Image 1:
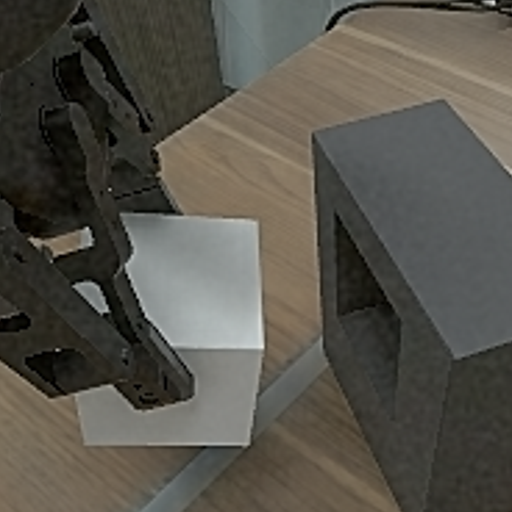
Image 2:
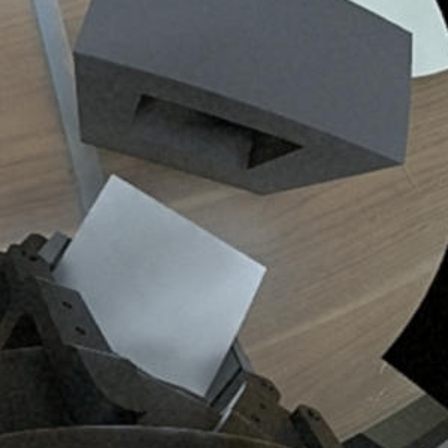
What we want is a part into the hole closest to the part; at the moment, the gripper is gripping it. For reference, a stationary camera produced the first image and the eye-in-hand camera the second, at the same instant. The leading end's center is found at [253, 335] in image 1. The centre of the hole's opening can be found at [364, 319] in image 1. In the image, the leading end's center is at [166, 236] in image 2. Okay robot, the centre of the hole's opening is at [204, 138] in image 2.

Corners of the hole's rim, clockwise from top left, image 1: [334, 208], [402, 322], [393, 424], [337, 316]
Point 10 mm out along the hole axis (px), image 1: [342, 326]
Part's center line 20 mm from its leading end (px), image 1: [203, 334]
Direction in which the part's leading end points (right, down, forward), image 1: [0.99, 0.03, 0.17]
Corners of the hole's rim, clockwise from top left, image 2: [142, 93], [305, 146], [246, 170], [126, 133]
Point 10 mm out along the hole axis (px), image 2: [199, 159]
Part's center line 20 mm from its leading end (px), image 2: [143, 278]
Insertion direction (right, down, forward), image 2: [0.27, -0.96, 0.10]
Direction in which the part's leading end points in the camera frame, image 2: [0.48, -0.82, 0.30]
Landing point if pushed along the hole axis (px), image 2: [193, 132]
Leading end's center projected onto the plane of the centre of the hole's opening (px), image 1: [358, 303]
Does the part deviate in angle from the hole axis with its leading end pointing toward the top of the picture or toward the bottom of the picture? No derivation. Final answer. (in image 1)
Down
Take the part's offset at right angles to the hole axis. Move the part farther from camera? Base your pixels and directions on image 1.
No
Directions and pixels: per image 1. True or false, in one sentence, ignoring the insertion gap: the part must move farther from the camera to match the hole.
False, it must not move farther from the camera.
